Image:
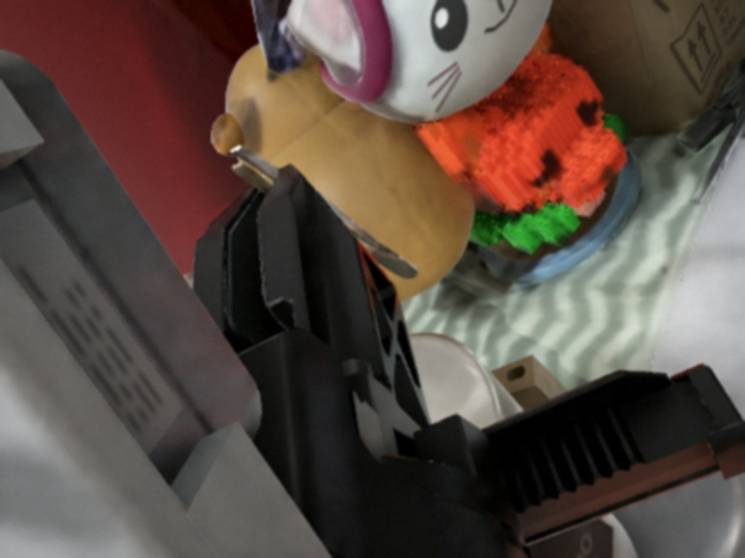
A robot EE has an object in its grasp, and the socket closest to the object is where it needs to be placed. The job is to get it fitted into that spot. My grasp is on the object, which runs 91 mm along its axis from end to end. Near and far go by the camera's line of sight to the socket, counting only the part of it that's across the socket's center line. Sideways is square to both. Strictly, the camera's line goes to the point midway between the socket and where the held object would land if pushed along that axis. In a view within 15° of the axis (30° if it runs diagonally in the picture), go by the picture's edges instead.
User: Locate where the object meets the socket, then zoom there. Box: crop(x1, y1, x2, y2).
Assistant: crop(310, 200, 550, 440)
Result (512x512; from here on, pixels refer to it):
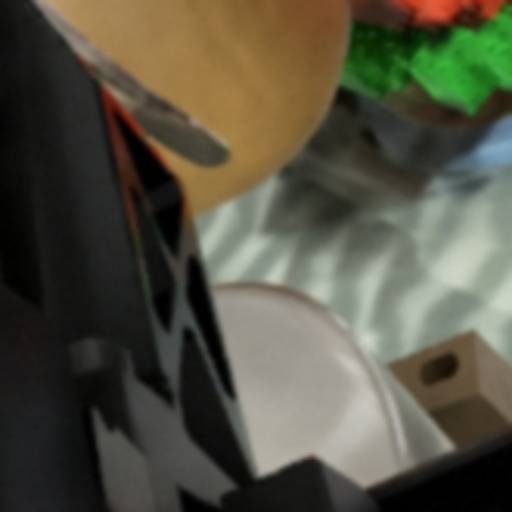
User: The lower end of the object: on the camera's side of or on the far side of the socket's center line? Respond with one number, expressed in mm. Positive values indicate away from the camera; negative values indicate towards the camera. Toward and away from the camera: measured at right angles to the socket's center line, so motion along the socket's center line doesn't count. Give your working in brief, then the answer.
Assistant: Leading end at (220, 160), socket at (439, 369)
Gap along the axis ≈ 65.4 mm
Pushed straight in, it lands at (451, 379)
Its miss has a component of 15.9 px towards the camera
Scale that way ≈ 4.22 px/mm
Offset = 15.9 / 4.22 = 3.8 mm
Answer: -3.8
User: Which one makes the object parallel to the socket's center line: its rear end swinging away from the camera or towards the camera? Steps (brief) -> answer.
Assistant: If it were straight, the object would be seen about 56° from end-on
It's seen about 29° from end-on
Its rear end leans 56 - 29 = 27° towards the camera, so its leading end points away from the camera
Answer: away
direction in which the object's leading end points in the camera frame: [0.45, 0.27, 0.85]
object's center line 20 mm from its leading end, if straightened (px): (134, 79)
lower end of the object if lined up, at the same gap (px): (209, 151)
